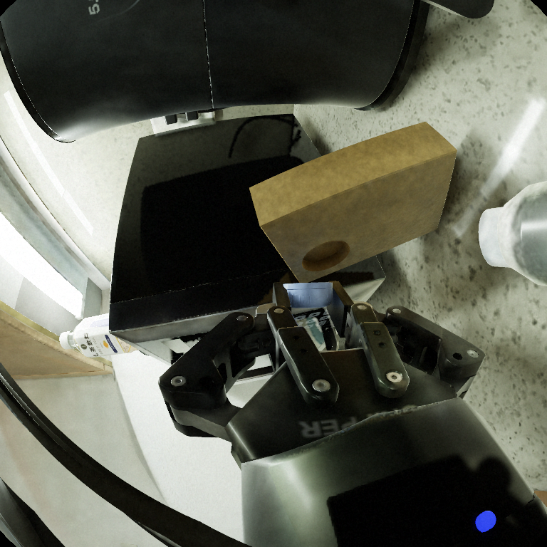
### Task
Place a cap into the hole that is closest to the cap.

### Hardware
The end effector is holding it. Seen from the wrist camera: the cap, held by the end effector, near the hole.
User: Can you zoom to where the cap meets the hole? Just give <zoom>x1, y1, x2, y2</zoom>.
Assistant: <zoom>210, 200, 360, 350</zoom>
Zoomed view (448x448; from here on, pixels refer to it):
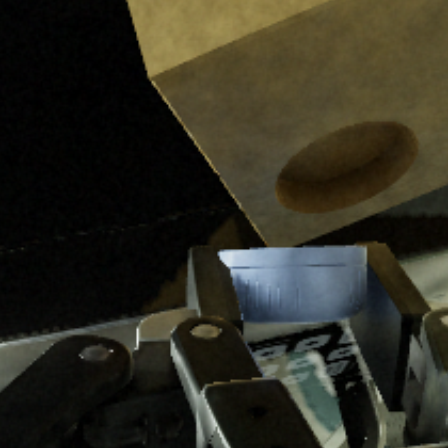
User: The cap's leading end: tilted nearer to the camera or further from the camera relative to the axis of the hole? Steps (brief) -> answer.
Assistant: If it were straight, the cap would be seen about 65° from end-on
It's seen about 88° from end-on
Its back end leans 88 - 65 = 23° further from the camera, so its leading end points nearer to the camera
So: nearer
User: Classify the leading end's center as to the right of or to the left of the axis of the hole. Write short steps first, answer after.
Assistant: Leading end at [291, 249], hole at [347, 170]
Gap along the axis ≈ 14.5 mm
Pushed straight in, it lands at [272, 193]
Its miss has a component of 78.4 px to the left
Scale that way ≈ 4.45 px/mm
Offset = 78.4 / 4.45 = 17.6 mm
So: left
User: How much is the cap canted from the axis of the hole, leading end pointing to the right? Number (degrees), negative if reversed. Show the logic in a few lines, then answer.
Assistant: Leading end at [291, 249]
10 mm back along its center line: [292, 295]
If it were straight, that would be at [305, 290]
The difference has a component of 15.1 px to the left
At about 4.72 px/mm, that's 15.1 / 4.72 = 3.2 mm
Its back end leans asin(3.2 / 10) = 19° that way, so its leading end points to the right
So: 19
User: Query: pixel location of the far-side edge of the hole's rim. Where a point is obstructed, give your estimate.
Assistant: [356, 204]
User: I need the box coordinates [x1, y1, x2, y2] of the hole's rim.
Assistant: [275, 120, 418, 213]
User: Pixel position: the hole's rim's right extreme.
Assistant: [418, 142]
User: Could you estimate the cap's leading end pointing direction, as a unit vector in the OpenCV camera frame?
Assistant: [-0.02, -1.00, 0.07]
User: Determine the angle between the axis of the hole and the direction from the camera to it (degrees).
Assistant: 61
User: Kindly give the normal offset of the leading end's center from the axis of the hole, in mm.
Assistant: 17.8
